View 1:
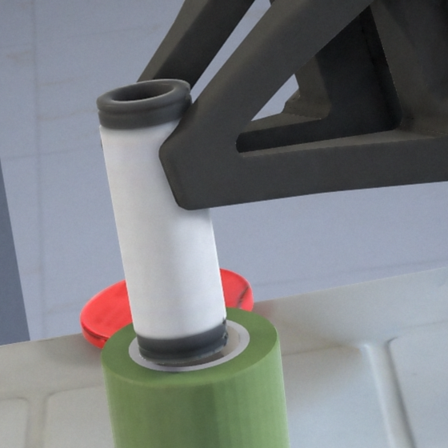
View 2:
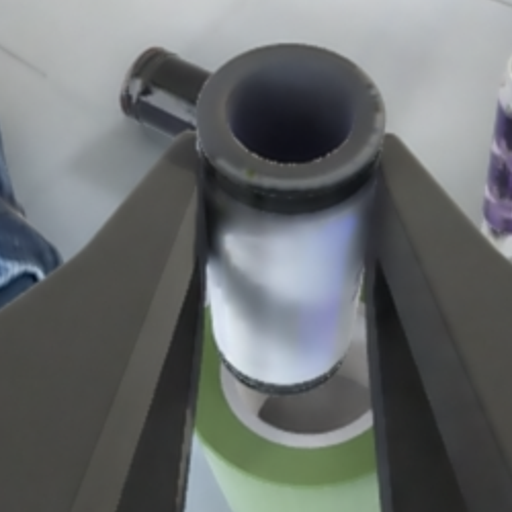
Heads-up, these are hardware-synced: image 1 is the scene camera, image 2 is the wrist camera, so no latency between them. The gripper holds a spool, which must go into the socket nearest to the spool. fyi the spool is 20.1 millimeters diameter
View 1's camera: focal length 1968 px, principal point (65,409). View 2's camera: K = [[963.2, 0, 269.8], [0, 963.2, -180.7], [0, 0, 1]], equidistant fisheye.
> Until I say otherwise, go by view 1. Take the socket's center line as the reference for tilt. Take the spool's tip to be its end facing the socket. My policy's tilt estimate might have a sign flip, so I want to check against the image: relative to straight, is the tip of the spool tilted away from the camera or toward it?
The tip is tilted toward the camera.
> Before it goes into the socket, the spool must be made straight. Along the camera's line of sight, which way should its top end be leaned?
Toward the camera
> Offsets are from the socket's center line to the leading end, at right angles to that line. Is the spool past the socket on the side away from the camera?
No
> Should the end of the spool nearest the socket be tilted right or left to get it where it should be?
left
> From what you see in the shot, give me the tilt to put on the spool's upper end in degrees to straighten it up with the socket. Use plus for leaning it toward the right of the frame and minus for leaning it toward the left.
2°
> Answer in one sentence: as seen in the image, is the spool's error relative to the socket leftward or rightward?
Its error is leftward.
